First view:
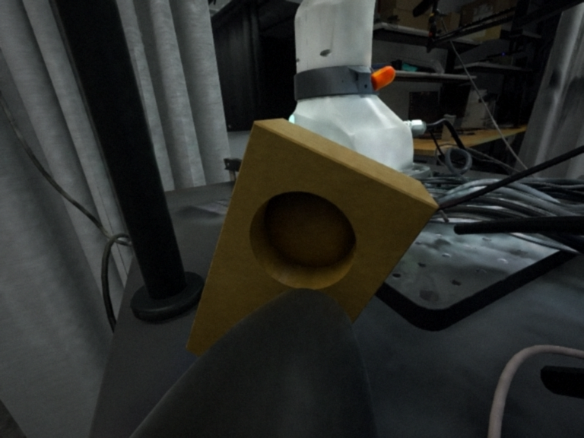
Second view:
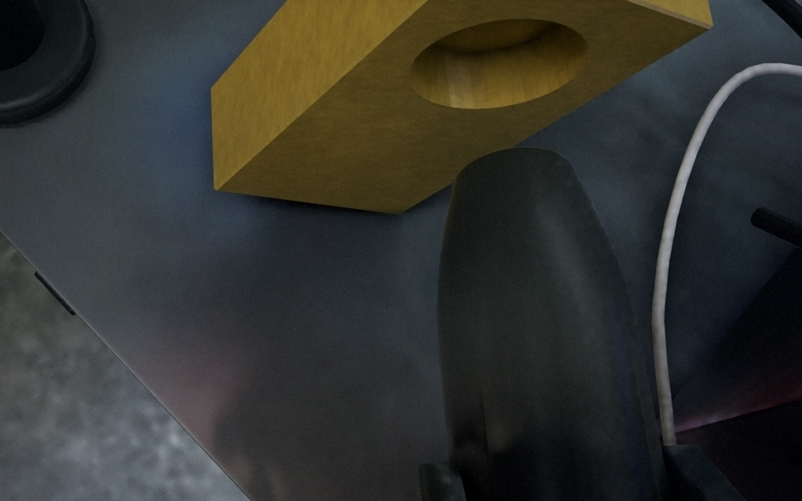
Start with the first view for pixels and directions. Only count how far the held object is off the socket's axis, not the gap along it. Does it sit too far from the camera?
Yes.

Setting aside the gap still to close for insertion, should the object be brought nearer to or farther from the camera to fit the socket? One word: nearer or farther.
nearer

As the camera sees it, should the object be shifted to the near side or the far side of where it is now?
the near side

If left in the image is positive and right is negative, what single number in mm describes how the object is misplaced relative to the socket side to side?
-11.0 mm

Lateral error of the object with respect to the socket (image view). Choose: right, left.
Right

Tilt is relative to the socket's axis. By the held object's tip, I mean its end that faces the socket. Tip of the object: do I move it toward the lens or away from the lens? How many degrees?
Toward the lens, 5.5°

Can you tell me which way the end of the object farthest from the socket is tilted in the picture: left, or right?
Left

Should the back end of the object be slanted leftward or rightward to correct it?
It should be slanted rightward.
